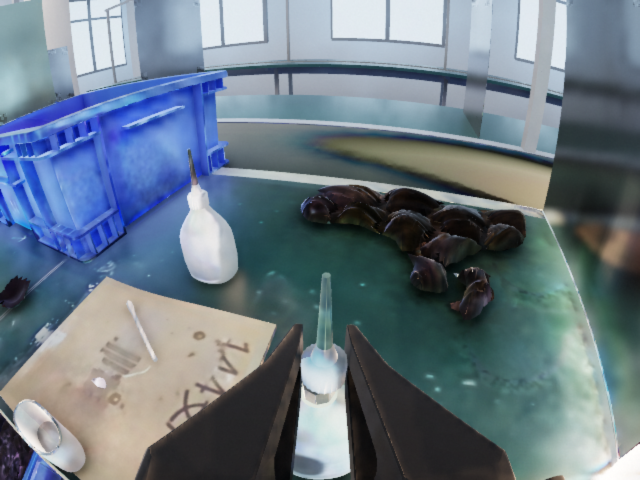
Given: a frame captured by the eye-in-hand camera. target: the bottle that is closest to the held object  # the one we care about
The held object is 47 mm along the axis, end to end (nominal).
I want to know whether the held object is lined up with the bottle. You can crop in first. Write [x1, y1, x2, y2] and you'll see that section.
[250, 290, 380, 420]
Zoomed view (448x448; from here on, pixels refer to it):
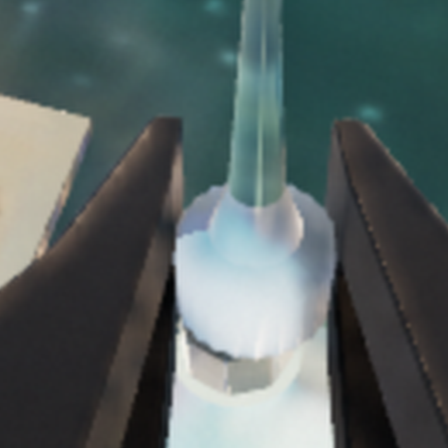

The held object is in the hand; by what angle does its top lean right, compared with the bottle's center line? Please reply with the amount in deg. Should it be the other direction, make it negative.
1

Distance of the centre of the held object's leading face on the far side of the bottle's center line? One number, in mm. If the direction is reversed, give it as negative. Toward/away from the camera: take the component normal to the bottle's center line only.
0.3

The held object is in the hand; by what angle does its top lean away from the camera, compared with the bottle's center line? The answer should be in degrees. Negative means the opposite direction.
0

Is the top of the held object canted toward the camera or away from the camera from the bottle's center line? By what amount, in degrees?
0 degrees

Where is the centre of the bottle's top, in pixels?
(235,312)

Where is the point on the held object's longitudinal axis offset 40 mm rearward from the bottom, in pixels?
(260,13)

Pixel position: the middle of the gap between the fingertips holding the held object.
(255,163)

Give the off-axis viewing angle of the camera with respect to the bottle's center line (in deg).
32 degrees

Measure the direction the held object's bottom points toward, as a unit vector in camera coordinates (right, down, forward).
[-0.01, 0.83, 0.55]

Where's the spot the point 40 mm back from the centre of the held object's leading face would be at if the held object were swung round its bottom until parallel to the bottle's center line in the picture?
(252,15)

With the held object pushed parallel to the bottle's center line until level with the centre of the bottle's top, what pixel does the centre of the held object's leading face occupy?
(253,309)
